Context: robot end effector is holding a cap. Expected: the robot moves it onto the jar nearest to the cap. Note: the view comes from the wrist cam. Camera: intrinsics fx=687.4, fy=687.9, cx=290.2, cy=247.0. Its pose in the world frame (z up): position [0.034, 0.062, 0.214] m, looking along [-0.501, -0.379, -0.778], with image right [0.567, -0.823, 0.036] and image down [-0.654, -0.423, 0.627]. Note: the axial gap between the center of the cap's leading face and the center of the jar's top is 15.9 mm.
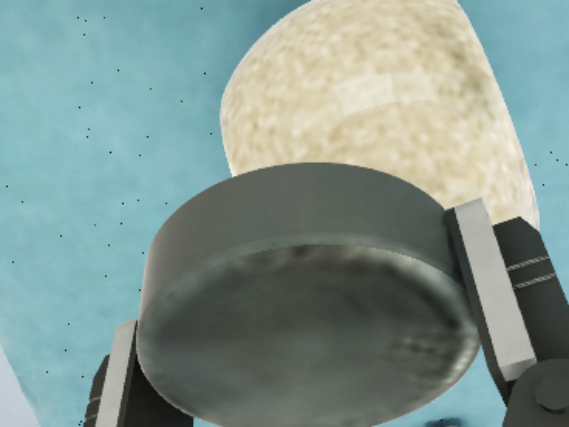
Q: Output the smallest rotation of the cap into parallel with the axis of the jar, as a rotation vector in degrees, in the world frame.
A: [-6, 7, 0]

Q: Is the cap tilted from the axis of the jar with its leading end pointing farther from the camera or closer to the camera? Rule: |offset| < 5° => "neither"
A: closer

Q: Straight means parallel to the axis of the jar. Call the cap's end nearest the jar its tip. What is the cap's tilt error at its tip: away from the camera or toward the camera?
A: The tip is off by 9° toward the camera.

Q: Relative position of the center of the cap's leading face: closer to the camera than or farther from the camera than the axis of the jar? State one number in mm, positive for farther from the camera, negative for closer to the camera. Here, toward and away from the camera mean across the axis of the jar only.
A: -17.1

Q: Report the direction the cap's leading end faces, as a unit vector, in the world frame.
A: [0.12, 0.10, -0.99]

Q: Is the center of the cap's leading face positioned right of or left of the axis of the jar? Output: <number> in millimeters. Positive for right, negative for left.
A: -23.0

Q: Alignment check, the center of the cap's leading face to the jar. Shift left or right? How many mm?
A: right, 23.0 mm

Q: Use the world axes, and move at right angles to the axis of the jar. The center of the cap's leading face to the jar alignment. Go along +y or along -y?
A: -y

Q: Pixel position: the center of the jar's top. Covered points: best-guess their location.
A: [409, 273]

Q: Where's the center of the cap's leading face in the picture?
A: [305, 281]

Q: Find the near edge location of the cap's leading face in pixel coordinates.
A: [272, 164]

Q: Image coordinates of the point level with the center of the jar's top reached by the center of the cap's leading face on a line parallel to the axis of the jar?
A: [301, 234]

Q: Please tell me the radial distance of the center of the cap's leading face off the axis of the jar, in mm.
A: 28.6 mm
